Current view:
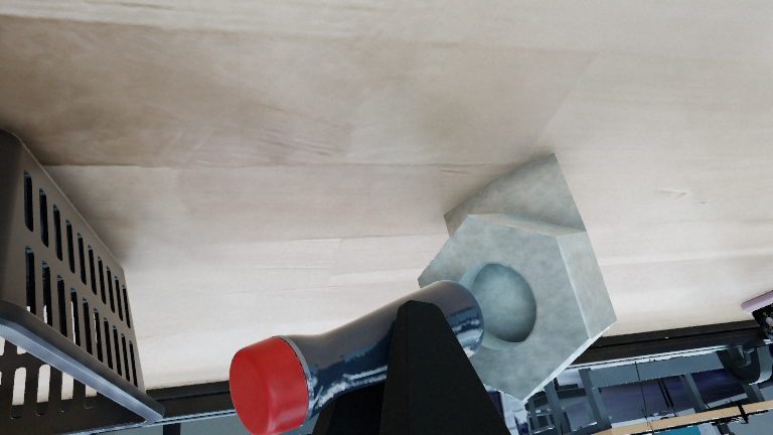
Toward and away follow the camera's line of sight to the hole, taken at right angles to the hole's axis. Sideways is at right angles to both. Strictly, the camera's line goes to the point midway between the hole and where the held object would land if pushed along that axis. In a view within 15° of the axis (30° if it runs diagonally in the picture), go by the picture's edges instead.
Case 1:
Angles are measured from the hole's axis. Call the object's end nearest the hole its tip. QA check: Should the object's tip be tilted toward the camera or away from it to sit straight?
The tip should be tilted 10° away from the camera.
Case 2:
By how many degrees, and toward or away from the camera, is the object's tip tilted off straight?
10 degrees, toward the camera.
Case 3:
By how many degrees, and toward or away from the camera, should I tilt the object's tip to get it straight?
10 degrees, away from the camera.
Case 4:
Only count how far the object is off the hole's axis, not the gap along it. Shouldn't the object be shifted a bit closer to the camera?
Yes
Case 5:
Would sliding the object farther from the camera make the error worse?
Yes
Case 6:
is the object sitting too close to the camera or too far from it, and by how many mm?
too far from the camera, 8.2 mm
